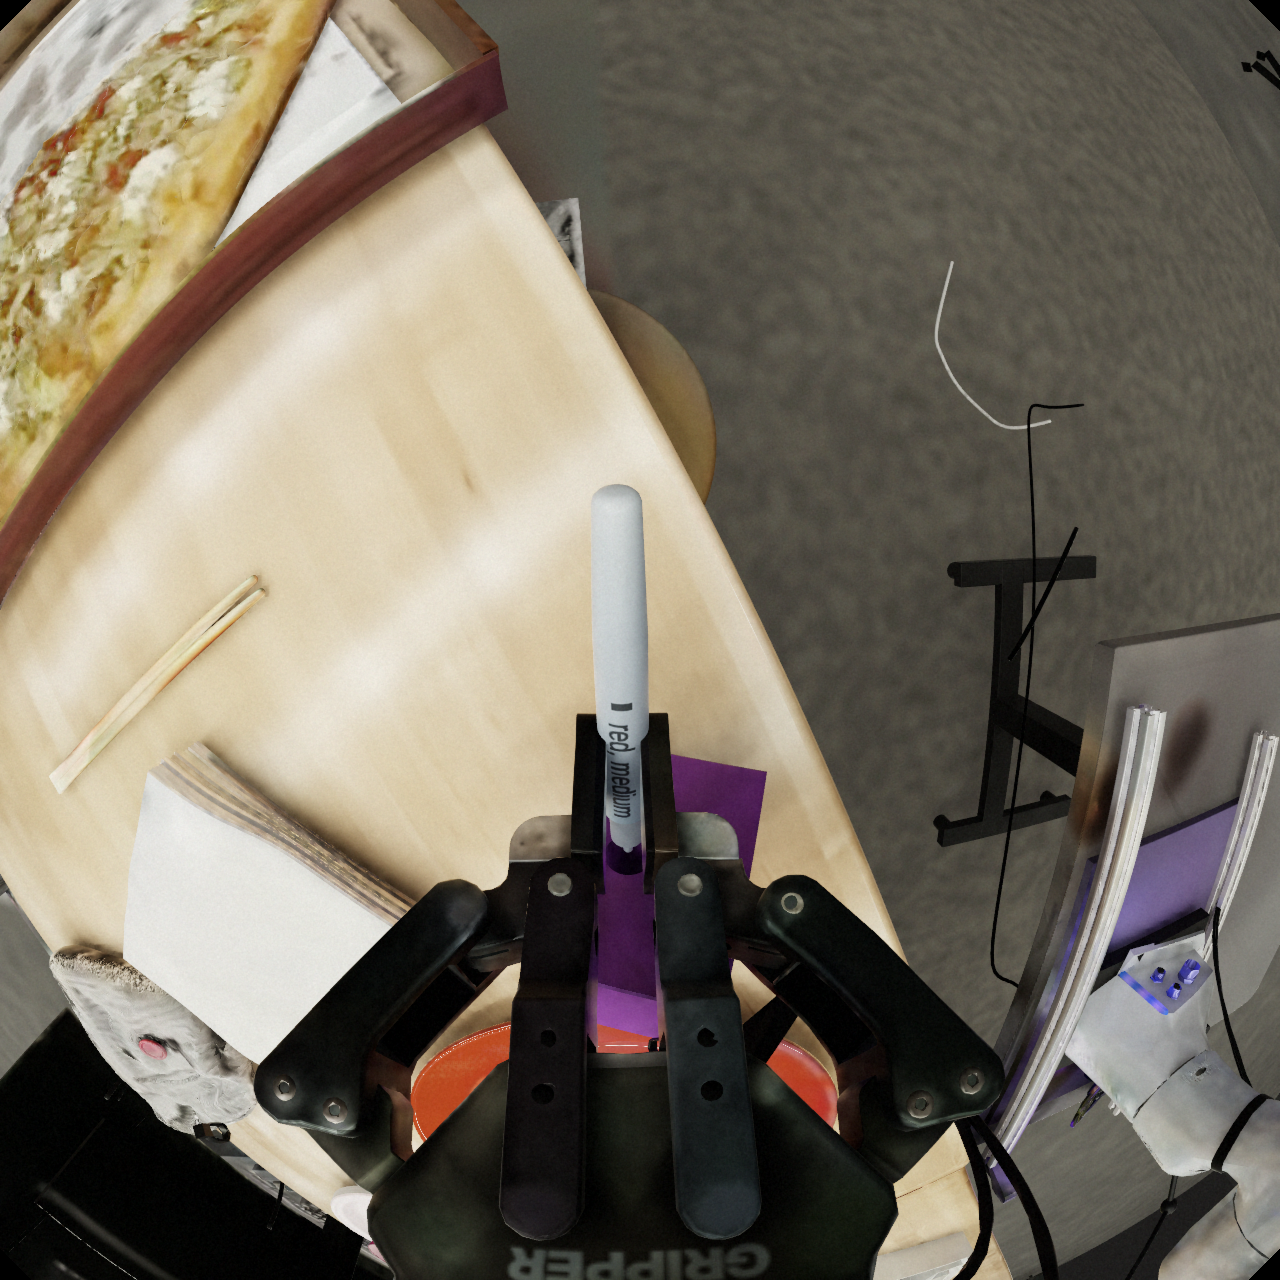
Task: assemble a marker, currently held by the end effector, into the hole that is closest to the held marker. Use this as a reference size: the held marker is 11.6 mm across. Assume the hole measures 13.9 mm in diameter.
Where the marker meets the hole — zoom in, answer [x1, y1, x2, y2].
[540, 740, 720, 920]
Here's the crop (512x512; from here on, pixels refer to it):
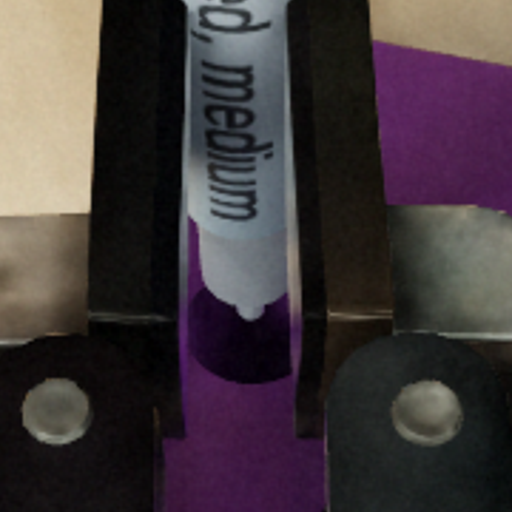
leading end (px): (250, 313)
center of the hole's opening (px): (252, 325)
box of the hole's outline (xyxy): [184, 270, 320, 383]
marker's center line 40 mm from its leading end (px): (241, 67)
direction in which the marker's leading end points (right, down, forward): [0.00, 0.77, 0.63]
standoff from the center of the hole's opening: 2.3 mm
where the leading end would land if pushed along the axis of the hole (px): (251, 325)
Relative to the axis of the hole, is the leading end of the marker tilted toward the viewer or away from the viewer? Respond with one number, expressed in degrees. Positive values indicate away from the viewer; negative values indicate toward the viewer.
1
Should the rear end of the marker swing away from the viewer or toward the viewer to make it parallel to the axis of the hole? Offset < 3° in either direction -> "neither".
neither
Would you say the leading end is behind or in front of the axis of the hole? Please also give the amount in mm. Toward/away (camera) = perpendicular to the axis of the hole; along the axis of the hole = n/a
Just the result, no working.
behind, 0.1 mm
